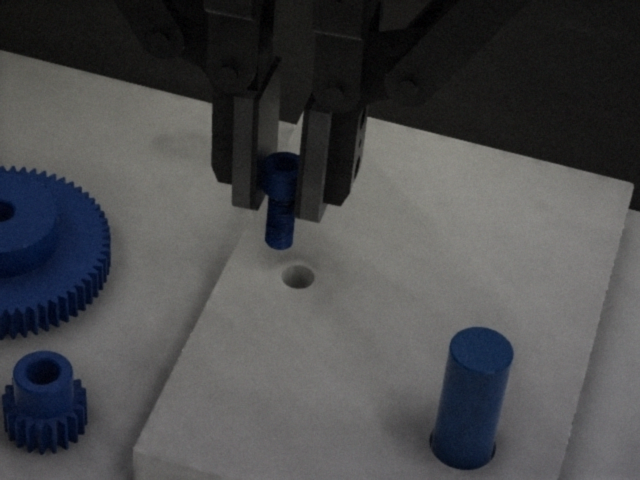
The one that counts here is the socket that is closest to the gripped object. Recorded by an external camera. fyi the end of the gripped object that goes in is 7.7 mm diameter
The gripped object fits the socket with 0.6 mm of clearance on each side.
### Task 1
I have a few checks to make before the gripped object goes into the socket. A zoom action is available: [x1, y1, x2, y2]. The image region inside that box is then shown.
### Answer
[180, 140, 360, 320]
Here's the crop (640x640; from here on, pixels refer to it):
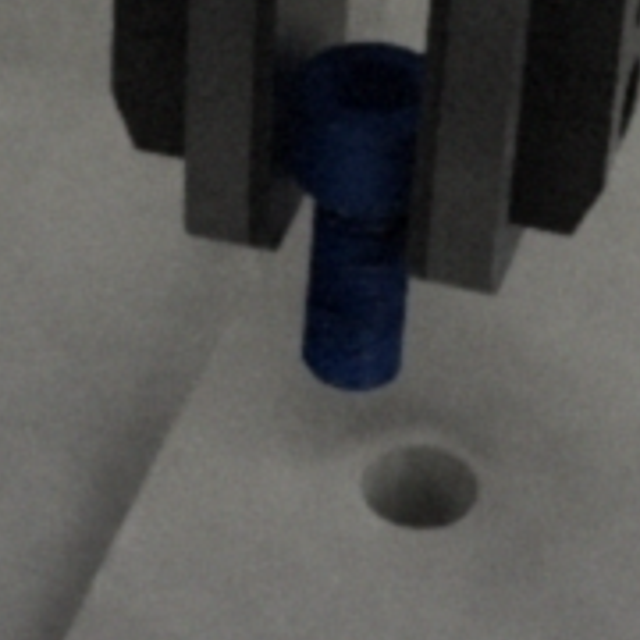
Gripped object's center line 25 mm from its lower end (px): (374, 103)
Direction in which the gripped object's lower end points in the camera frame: [-0.09, 0.78, 0.63]
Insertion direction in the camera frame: [-0.07, 0.72, 0.69]
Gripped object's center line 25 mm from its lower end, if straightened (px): (369, 119)
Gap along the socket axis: 10.0 mm
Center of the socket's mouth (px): (419, 485)
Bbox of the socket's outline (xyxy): [362, 444, 476, 525]
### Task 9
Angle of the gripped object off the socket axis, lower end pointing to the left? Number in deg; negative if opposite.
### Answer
+1
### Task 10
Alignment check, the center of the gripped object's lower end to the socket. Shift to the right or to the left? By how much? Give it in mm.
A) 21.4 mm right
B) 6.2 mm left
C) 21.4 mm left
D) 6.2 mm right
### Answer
D
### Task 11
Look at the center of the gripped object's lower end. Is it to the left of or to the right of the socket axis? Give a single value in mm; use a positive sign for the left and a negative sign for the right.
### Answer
+6.2
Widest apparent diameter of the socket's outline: 115 px
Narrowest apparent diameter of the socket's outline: 80 px
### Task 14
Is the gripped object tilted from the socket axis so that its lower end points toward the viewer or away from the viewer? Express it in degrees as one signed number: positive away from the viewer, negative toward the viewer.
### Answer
-5
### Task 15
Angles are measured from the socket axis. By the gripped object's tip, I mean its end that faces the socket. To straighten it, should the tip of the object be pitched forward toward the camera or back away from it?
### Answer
The tip should be pitched back away from the camera.
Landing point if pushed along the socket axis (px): (343, 452)
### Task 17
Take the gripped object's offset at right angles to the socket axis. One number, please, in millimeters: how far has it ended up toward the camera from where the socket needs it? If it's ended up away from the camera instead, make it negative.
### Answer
-3.0 mm
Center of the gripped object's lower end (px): (350, 360)
